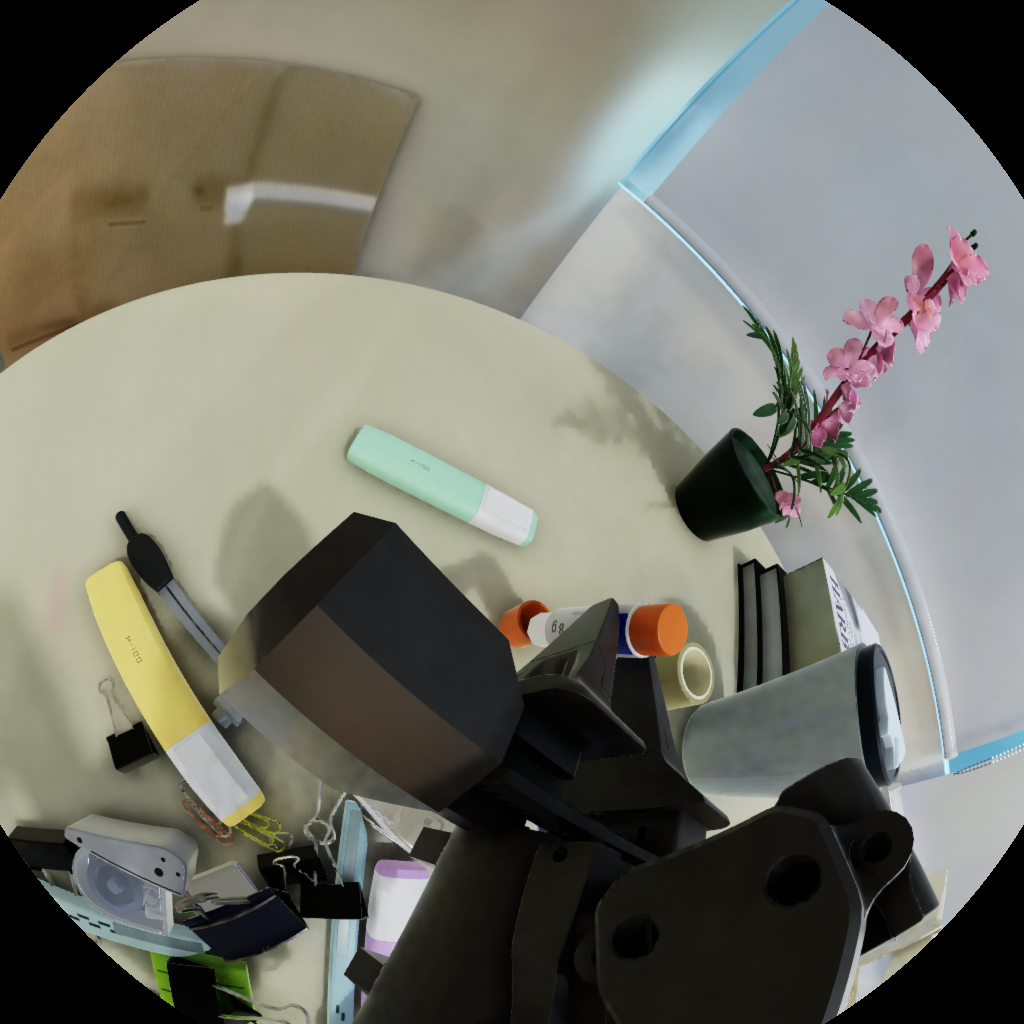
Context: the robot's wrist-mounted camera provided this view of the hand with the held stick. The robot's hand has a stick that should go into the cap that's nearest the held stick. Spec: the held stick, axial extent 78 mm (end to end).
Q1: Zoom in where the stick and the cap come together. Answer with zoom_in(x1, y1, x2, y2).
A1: zoom_in(490, 590, 590, 690)
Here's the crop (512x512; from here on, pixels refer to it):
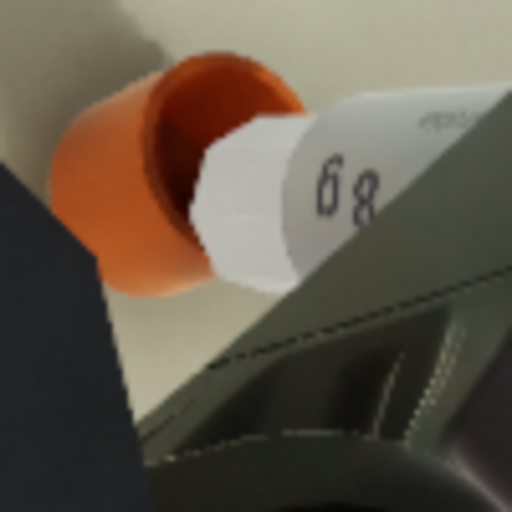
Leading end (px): (264, 205)
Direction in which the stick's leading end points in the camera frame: [-0.52, 0.22, 0.83]
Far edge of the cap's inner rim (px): (303, 128)
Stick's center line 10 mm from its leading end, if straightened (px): (326, 180)

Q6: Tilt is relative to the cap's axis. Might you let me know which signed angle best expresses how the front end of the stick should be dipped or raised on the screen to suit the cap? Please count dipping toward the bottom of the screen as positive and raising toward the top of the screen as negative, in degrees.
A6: +13°

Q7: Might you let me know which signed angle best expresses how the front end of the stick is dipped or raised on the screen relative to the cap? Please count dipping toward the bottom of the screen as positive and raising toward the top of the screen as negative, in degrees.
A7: -13°
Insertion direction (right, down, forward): [-0.51, 0.44, 0.74]
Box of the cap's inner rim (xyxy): [153, 66, 311, 248]
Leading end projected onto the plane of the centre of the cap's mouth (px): (239, 215)
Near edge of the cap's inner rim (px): (161, 185)
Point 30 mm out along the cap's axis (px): (426, 70)
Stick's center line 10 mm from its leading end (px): (328, 206)

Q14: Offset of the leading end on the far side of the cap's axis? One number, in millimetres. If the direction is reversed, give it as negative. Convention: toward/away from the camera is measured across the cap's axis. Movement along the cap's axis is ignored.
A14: -2.1

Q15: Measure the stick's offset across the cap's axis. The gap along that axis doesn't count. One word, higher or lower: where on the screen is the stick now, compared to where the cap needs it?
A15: lower

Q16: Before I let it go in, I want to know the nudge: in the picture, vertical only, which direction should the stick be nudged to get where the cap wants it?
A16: Up

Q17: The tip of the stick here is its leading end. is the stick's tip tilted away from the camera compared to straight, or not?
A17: yes
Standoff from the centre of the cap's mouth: 4.2 mm
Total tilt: 14°
